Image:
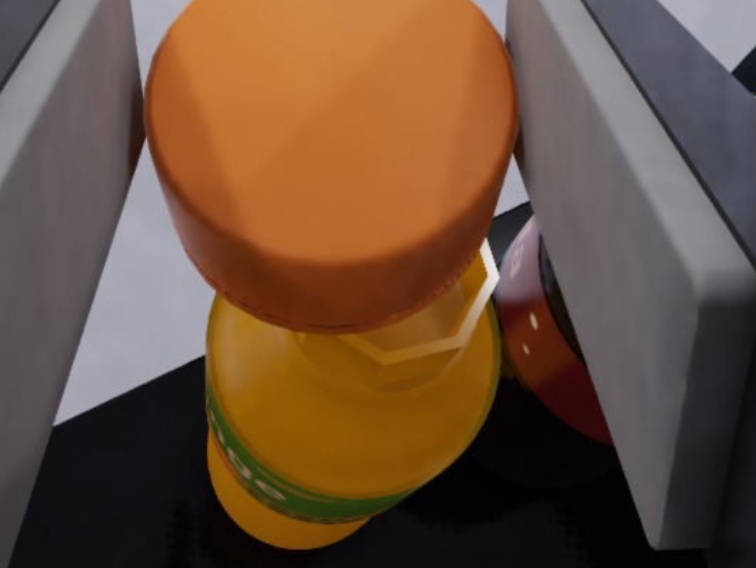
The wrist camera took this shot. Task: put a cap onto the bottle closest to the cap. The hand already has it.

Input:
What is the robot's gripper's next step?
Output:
Swing the cap's top 7° right, pivoting on its lower end. Shift the cap 10.0 mm right and 5.8 mm to the far side. Then push it straight on.
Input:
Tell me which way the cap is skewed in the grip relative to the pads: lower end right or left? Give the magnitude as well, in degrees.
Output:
left, 1°
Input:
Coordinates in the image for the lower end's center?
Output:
(333, 176)
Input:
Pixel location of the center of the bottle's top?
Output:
(396, 259)
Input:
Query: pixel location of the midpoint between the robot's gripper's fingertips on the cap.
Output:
(322, 41)
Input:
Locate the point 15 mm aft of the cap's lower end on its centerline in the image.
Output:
(333, 101)
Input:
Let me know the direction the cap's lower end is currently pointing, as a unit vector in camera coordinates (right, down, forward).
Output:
[-0.04, 0.51, 0.86]
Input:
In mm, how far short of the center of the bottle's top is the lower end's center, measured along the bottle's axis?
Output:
29.2 mm
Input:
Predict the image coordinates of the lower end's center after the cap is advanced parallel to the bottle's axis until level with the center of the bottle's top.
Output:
(308, 270)
